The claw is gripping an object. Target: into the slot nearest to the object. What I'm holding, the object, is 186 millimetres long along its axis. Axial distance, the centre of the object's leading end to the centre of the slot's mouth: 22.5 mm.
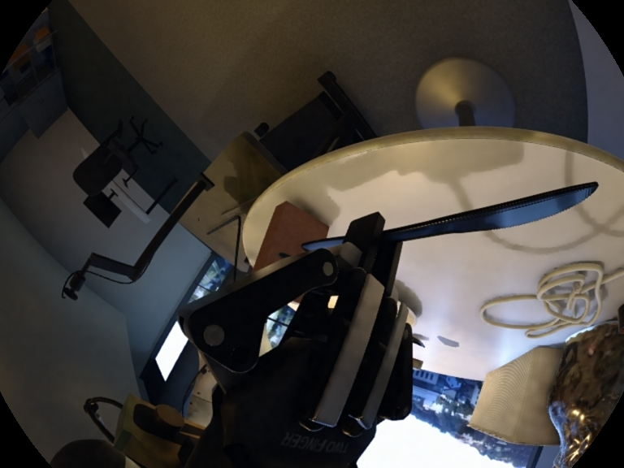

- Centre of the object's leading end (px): (306, 250)
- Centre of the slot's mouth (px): (290, 259)
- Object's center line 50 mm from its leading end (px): (351, 242)
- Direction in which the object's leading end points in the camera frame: [-0.59, 0.15, 0.79]
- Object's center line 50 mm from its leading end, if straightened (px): (351, 242)
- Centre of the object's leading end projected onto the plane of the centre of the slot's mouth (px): (291, 252)

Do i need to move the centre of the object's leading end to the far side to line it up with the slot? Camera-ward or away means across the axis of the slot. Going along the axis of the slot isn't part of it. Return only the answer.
No

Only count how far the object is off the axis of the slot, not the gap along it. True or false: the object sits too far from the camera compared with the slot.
True

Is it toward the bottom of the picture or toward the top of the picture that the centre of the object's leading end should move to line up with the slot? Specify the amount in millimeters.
Down, 5.5 mm

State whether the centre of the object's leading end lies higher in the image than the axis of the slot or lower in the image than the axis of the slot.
Higher

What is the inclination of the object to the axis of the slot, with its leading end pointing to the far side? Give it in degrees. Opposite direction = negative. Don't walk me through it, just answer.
-0.4
